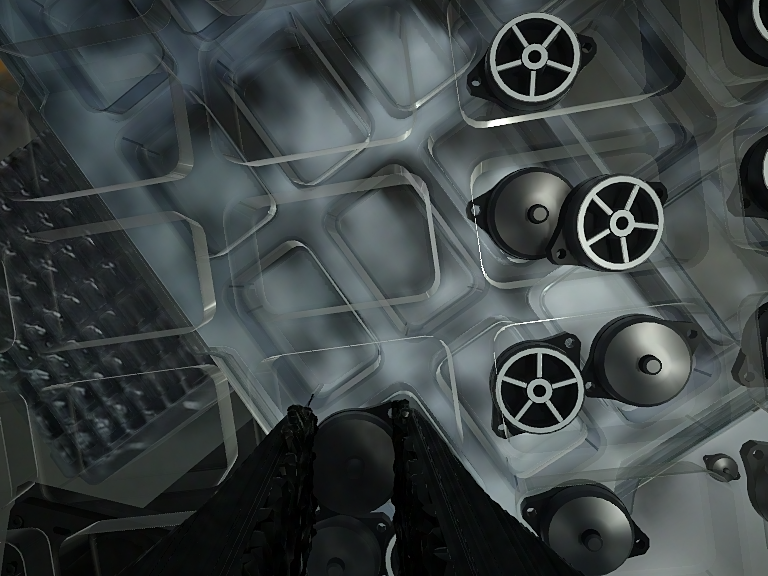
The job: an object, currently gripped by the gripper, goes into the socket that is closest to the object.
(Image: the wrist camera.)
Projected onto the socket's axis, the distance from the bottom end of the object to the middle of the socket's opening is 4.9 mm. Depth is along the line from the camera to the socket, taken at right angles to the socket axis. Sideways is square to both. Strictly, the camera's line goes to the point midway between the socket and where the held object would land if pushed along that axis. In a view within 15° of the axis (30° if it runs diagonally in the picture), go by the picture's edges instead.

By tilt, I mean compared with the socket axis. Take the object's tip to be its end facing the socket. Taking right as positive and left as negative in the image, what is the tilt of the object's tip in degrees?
-5°
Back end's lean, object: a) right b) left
a
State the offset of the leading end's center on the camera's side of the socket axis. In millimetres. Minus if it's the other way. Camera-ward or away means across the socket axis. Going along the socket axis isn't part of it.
-7.0
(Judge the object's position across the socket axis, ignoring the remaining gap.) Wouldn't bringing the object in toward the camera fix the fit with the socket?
Yes
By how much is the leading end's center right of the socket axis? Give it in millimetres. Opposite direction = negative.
3.7
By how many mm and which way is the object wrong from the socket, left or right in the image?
3.7 mm right
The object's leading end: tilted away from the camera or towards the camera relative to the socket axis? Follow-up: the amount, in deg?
10 degrees away
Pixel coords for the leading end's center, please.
[354, 457]
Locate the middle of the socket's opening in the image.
[355, 410]
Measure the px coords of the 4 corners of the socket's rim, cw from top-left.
[246, 359], [449, 332], [468, 463], [265, 485]
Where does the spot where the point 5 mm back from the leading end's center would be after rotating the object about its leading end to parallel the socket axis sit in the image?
[350, 467]
